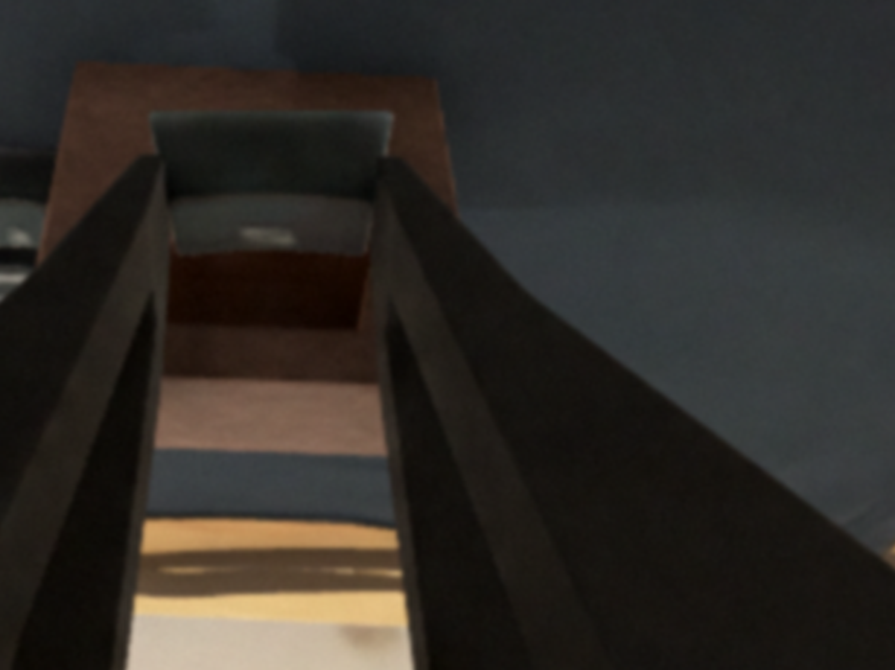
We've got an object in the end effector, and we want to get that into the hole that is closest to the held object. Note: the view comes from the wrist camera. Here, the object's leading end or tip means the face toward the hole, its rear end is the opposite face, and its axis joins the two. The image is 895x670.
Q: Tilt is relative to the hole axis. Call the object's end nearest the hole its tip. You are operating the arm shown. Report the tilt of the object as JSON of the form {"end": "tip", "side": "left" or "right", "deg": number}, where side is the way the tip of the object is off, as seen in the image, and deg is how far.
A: {"end": "tip", "side": "right", "deg": 3}

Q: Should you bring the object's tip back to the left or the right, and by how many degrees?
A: The left, 3°

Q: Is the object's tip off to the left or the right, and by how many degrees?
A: The right, 3°

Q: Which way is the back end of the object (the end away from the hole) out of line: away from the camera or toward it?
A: Toward it
